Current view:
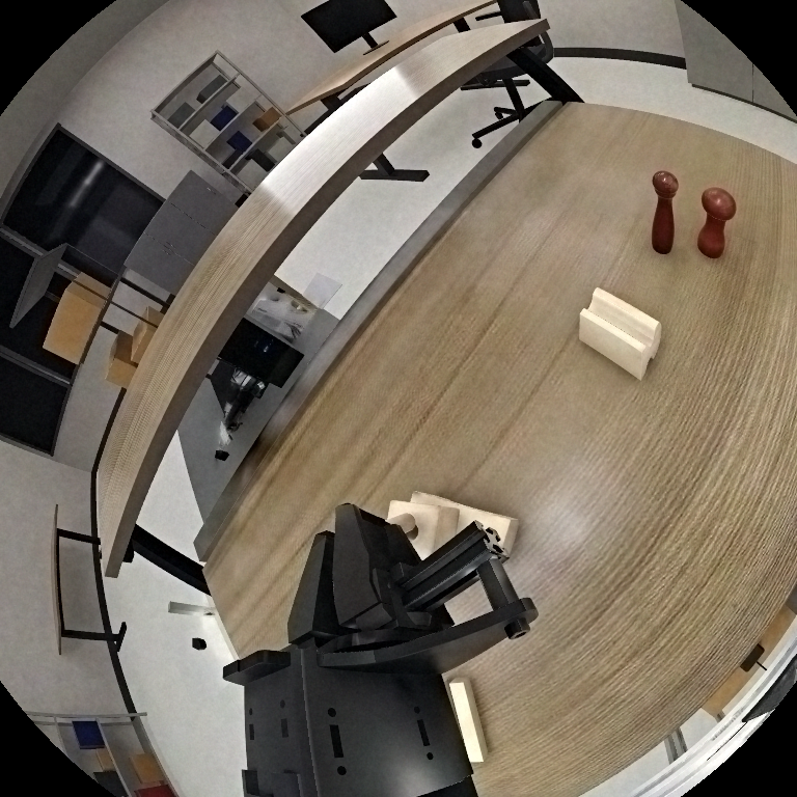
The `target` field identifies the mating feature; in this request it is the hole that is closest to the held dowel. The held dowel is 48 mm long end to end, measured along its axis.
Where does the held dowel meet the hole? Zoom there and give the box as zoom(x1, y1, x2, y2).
zoom(360, 450, 470, 560)
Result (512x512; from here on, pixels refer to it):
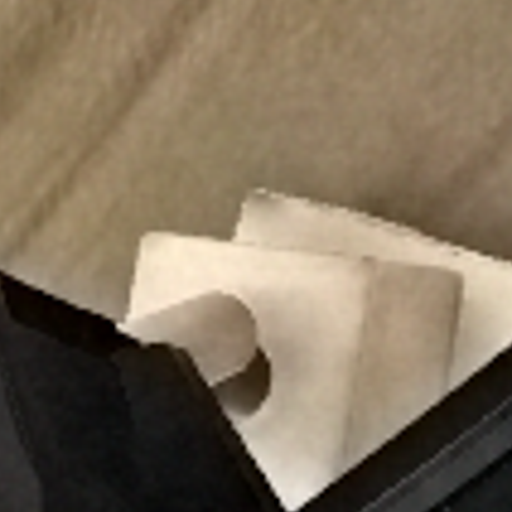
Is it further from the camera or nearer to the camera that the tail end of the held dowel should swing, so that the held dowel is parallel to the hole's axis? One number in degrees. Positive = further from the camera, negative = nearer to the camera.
4
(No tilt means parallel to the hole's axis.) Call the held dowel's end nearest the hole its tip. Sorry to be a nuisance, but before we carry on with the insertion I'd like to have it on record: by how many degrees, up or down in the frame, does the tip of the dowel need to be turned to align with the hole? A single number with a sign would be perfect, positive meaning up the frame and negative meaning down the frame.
-13°
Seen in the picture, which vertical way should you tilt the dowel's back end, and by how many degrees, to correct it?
Up, 13°
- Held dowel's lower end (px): [219, 332]
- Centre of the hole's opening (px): [230, 377]
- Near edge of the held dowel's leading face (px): [260, 333]
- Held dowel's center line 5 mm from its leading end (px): [199, 342]
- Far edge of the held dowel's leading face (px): [180, 332]
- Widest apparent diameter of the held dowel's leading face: 86 px
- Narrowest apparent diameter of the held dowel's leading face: 77 px
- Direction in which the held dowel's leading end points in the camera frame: [0.45, 0.14, 0.88]
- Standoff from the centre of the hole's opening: 5.6 mm
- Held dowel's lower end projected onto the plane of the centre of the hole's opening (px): [244, 334]
